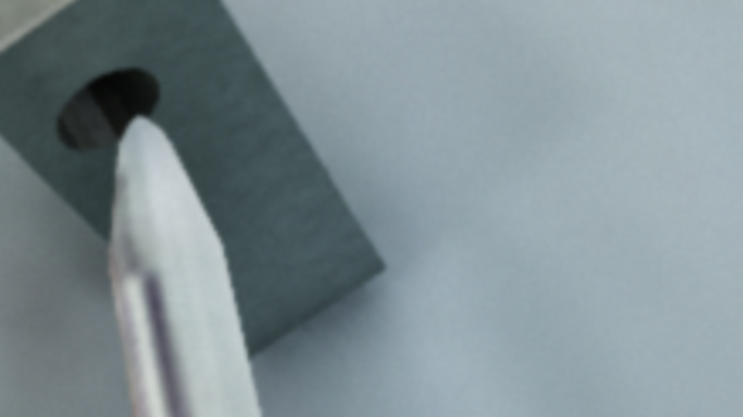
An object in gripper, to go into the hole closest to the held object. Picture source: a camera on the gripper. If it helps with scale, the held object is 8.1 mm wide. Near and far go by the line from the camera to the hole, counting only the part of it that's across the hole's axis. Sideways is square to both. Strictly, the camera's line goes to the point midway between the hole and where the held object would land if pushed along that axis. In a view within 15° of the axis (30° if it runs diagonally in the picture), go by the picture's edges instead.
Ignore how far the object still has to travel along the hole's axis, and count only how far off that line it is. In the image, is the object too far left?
No

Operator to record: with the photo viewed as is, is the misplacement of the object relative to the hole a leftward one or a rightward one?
Rightward

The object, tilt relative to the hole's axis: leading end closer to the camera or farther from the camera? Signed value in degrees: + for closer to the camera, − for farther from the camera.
-9

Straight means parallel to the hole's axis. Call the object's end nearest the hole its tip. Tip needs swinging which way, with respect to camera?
Toward the camera.

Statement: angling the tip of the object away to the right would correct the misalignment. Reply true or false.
false

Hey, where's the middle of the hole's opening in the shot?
(108, 110)

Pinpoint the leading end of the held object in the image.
(138, 120)

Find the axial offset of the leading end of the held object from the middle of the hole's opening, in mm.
2.0

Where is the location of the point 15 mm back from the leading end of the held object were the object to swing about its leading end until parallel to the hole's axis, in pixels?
(231, 265)

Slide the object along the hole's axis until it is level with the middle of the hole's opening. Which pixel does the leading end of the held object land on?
(127, 102)

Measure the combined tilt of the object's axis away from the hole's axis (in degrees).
18
